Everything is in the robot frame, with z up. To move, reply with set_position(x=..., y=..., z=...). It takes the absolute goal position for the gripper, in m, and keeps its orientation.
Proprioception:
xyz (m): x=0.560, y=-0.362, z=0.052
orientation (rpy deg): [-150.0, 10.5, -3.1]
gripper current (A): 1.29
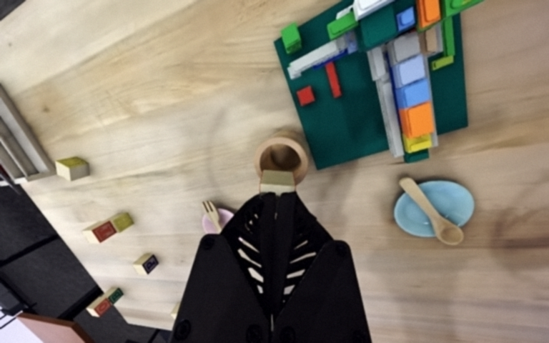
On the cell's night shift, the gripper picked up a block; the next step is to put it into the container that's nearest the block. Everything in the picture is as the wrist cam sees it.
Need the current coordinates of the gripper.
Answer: x=0.560, y=-0.362, z=0.052

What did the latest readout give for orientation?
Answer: [-150.0, 10.5, -3.1]
